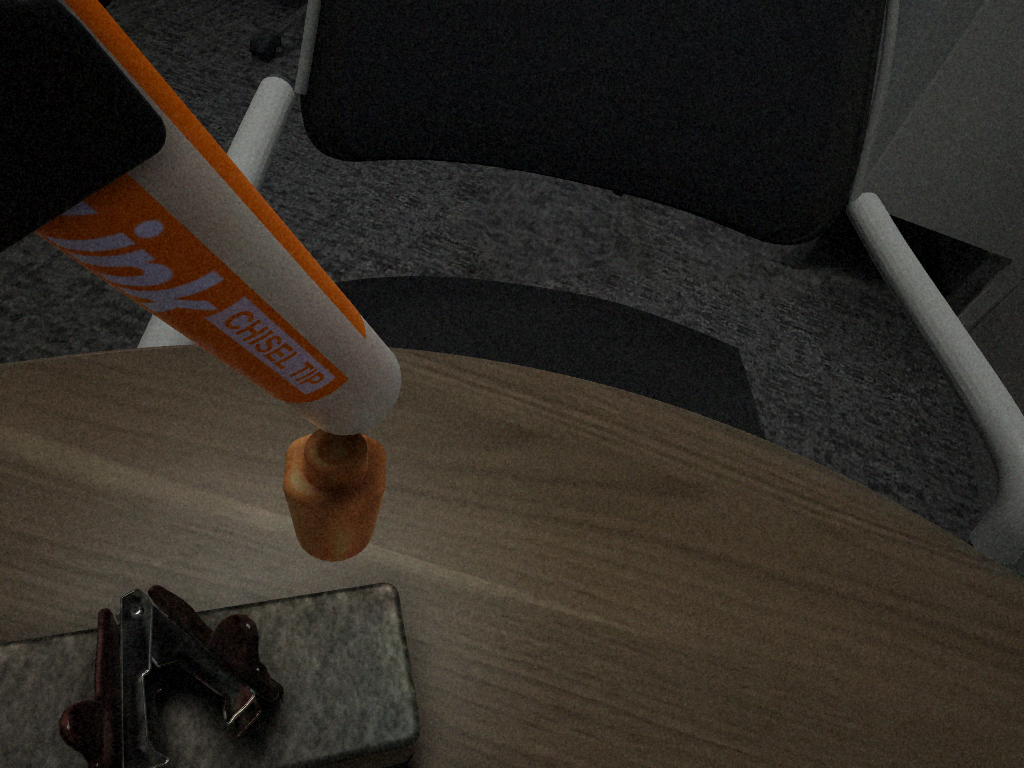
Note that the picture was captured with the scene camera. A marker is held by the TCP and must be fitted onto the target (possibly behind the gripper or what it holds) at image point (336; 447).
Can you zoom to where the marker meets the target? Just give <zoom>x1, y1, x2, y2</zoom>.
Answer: <zoom>160, 150, 540, 530</zoom>
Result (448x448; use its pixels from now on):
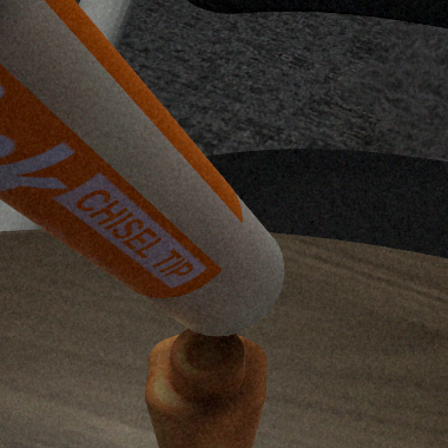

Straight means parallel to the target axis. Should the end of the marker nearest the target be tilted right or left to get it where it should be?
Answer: left

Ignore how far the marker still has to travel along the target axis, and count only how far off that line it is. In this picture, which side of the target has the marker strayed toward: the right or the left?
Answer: It has strayed toward the right.

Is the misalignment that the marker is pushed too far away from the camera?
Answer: Yes

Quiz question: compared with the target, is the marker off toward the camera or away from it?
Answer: Away from it

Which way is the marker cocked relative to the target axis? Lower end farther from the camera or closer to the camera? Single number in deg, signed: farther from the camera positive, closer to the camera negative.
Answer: +17

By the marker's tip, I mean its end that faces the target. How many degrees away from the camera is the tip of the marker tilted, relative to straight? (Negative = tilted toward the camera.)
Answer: 17°
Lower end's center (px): (226, 278)
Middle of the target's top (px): (208, 350)
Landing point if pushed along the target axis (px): (224, 324)
